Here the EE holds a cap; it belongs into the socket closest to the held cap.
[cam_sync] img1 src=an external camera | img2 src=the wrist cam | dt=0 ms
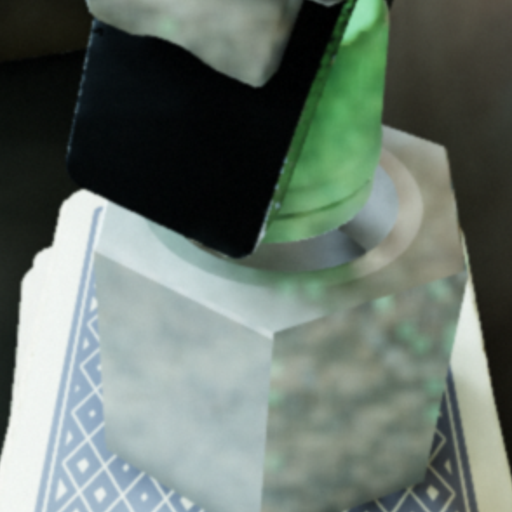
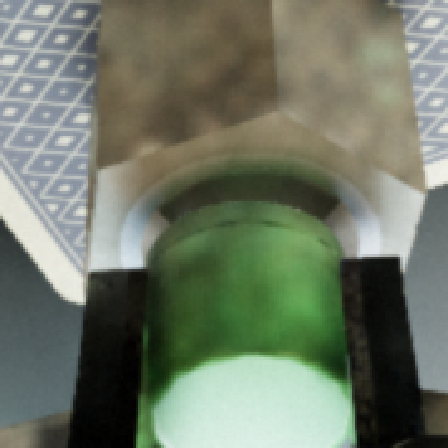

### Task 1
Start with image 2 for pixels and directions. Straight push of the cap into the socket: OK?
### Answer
No. Move the cap 0.7 mm to the right and 2.4 mm toward the viewer. Then guide it straight in.
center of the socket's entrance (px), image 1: [278, 193]
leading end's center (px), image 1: [261, 175]
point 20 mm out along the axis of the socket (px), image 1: [289, 41]
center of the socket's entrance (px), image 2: [250, 249]
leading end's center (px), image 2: [245, 270]
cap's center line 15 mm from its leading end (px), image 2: [249, 366]
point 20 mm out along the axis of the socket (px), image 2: [256, 373]
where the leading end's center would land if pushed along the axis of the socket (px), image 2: [245, 263]
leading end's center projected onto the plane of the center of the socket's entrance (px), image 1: [261, 184]
